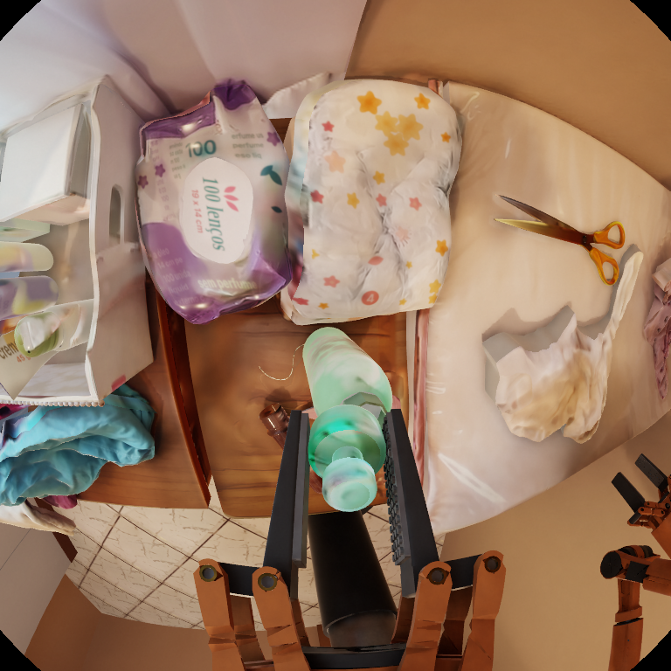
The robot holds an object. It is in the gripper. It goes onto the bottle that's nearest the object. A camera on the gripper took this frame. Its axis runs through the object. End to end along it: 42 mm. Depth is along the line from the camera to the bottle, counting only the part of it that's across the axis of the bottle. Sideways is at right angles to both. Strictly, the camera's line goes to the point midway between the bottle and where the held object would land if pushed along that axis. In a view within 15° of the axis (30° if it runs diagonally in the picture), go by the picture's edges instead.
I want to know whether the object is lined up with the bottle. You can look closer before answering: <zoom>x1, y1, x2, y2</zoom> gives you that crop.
<zoom>230, 320, 420, 510</zoom>
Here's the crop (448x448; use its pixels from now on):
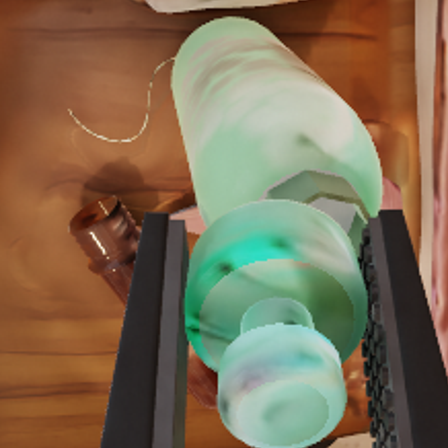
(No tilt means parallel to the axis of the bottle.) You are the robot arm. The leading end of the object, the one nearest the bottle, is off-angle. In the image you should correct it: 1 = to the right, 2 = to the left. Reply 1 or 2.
2
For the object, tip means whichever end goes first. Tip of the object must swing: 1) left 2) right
1
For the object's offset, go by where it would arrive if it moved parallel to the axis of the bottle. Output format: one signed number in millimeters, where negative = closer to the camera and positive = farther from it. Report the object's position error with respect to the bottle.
-14.7
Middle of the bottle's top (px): (323, 244)
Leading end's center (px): (273, 273)
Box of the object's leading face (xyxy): [188, 198, 357, 341]
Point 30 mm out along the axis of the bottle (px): (360, 309)
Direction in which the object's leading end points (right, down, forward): [-0.01, -0.21, 0.98]
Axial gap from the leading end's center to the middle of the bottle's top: 26.3 mm
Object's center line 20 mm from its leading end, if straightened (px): (294, 328)
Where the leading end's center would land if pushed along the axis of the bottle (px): (251, 218)
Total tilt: 9°
